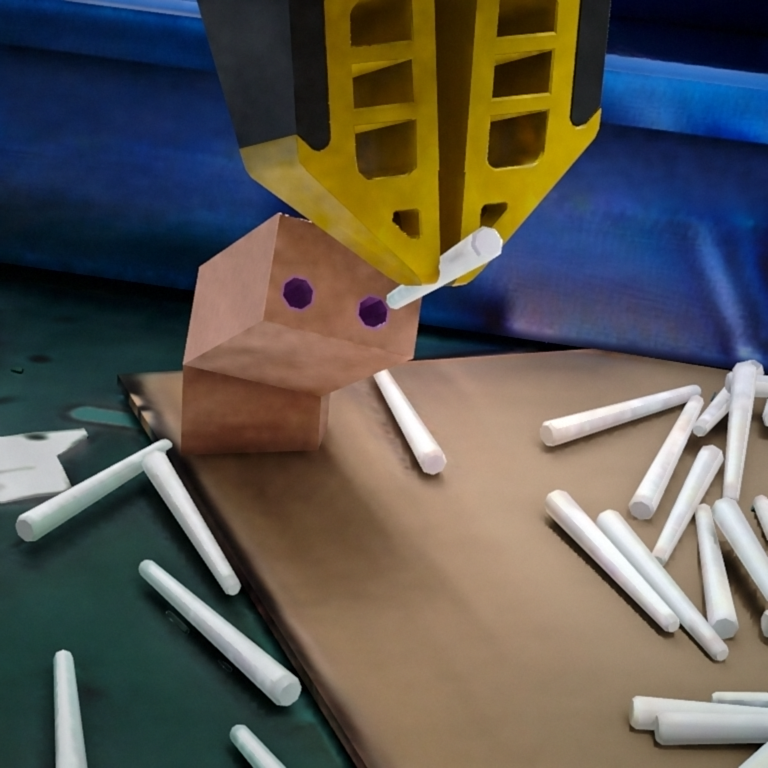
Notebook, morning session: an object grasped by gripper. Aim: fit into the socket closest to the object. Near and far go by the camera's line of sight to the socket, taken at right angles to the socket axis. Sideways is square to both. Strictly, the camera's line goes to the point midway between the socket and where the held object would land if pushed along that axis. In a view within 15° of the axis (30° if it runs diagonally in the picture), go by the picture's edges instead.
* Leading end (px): [393, 301]
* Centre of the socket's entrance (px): [373, 312]
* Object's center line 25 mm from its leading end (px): [436, 274]
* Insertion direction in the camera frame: [-0.40, 0.16, 0.90]
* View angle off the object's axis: 21°
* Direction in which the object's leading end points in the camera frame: [-0.30, 0.15, 0.94]
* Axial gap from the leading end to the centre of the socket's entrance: 9.3 mm
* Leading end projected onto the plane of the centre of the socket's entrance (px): [374, 310]
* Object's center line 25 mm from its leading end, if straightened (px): [448, 273]
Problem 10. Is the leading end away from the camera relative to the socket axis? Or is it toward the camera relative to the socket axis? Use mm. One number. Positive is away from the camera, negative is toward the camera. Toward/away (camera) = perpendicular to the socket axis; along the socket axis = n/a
0.5
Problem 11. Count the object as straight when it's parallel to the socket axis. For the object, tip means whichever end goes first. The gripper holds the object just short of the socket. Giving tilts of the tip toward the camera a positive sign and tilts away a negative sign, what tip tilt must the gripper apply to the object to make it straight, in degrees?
+5°
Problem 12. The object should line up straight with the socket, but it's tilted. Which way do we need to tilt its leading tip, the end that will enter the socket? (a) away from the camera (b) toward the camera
b
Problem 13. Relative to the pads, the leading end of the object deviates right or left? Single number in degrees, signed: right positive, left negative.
0
